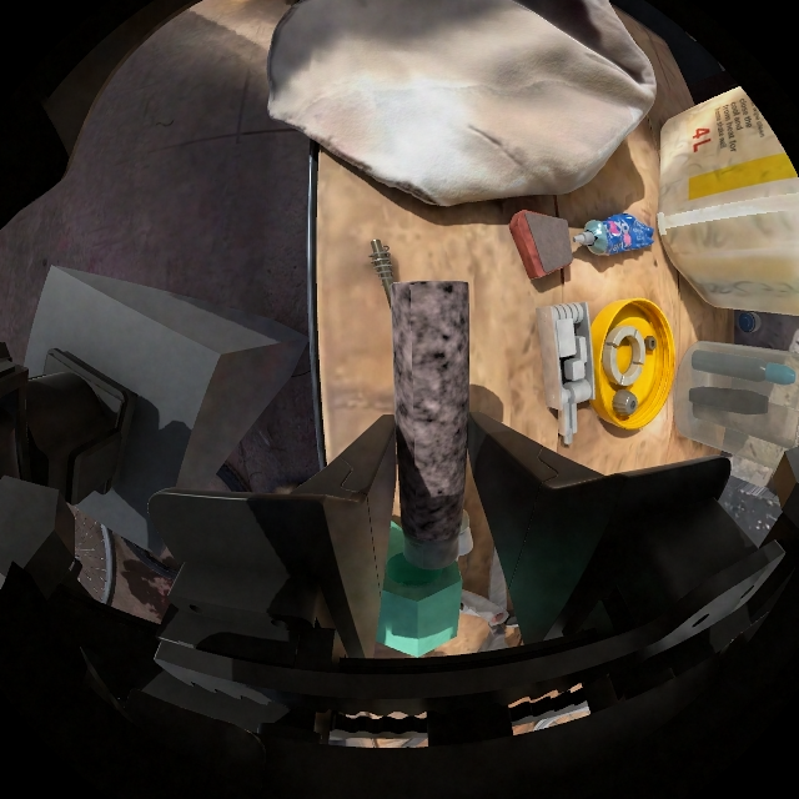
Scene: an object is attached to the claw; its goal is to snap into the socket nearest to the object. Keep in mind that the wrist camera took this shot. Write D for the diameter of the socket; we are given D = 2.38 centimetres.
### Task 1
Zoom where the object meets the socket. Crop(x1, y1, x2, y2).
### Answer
crop(270, 350, 580, 660)
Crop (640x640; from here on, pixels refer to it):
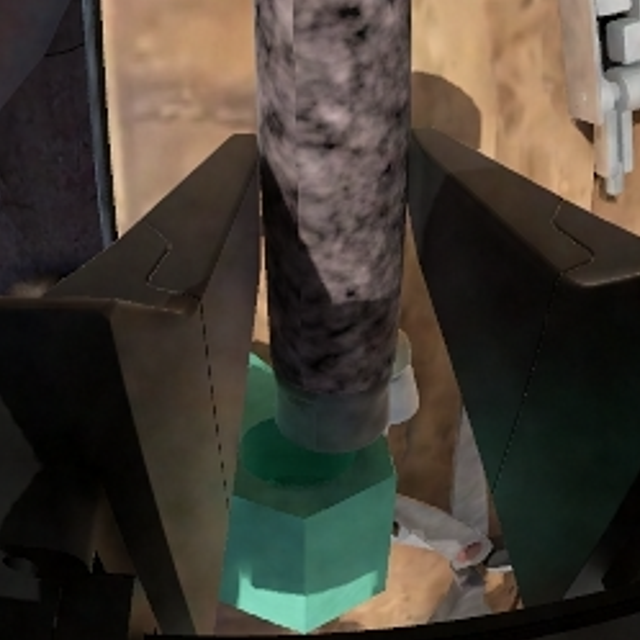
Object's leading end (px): [332, 416]
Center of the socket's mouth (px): [297, 448]
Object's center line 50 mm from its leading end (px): [333, 184]
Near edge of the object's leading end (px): [333, 457]
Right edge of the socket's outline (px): [357, 447]
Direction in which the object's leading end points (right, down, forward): [0.04, 0.95, 0.30]
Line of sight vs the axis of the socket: 50°
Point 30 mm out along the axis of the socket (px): [295, 321]

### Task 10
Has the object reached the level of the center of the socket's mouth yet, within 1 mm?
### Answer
No
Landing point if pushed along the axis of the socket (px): [331, 448]

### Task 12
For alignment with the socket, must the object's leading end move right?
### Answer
No

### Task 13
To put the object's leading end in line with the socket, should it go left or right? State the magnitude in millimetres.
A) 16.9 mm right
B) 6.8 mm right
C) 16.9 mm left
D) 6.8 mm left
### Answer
D

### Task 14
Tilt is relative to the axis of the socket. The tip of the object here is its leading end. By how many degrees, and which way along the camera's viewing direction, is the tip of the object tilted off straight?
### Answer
6° away from the camera

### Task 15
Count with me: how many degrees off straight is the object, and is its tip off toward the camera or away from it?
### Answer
6 degrees, away from the camera.

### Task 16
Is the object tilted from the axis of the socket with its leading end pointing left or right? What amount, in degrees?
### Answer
0°
